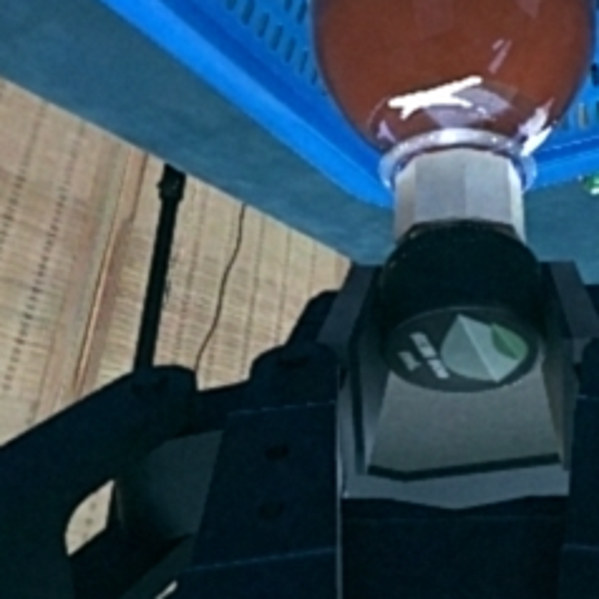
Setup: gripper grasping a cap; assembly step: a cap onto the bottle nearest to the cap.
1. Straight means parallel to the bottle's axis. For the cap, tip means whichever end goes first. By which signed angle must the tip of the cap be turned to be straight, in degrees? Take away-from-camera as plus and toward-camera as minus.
-16°

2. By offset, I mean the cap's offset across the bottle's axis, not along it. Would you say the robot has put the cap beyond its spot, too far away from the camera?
Yes

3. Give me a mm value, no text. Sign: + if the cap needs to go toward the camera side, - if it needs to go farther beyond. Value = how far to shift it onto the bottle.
3
